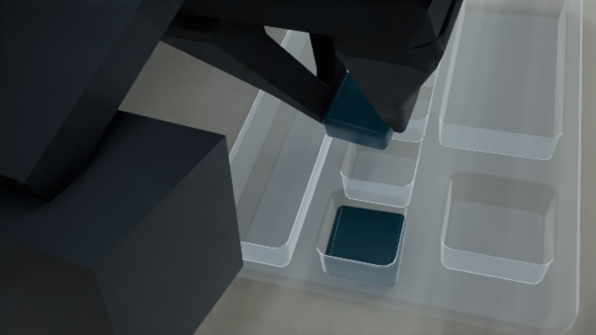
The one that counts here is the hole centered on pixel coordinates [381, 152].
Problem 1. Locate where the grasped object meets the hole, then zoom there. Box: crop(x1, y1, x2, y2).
crop(220, 20, 430, 230)
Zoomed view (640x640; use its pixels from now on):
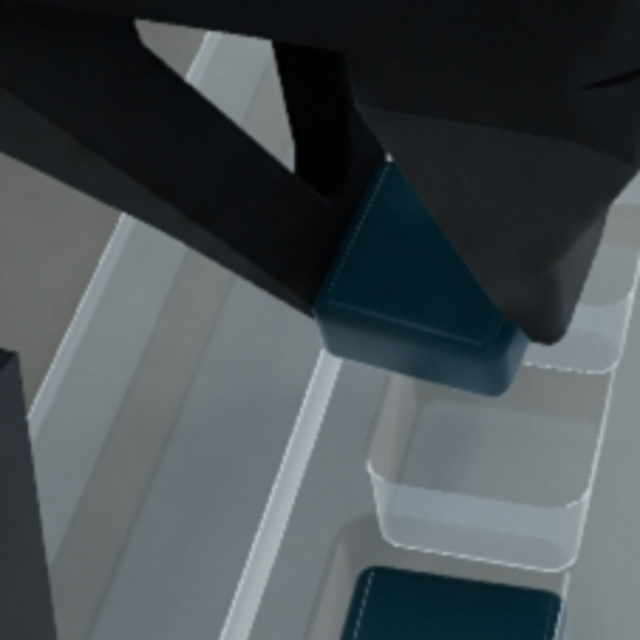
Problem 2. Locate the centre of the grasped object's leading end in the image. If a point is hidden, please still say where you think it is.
(445, 304)
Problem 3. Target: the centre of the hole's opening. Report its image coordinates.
(493, 405)
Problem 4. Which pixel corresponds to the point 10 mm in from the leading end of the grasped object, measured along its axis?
(436, 247)
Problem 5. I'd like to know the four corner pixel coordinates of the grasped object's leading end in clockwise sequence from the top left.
(390, 207), (572, 250), (505, 410), (318, 360)
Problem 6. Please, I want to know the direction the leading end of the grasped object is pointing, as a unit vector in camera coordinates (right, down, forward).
[0.18, 0.50, 0.85]
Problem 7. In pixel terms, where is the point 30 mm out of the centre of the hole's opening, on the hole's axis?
(492, 179)
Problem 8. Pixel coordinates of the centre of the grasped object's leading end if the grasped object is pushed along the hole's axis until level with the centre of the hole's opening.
(446, 328)
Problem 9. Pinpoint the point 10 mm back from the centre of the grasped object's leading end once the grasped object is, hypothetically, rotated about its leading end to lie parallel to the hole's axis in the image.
(443, 233)
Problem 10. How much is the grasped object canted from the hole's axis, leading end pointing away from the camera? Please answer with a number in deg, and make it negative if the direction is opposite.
+10.3
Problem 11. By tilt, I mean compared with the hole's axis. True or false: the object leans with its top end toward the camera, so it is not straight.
True
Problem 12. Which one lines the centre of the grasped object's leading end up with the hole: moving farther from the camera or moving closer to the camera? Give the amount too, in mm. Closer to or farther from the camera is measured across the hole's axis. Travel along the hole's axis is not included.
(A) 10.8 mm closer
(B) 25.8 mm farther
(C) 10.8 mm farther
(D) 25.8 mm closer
A
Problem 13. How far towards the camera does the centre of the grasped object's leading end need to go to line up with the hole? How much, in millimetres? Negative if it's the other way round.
+10.8
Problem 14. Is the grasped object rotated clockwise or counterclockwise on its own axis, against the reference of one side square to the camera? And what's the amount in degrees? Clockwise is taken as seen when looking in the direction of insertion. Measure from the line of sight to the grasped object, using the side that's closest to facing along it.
clockwise, 28.3 deg
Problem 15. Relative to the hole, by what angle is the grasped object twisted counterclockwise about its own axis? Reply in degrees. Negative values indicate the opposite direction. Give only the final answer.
-8.8
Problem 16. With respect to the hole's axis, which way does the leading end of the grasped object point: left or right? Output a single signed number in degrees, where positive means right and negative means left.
+4.2
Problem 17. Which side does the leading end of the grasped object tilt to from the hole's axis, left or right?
right
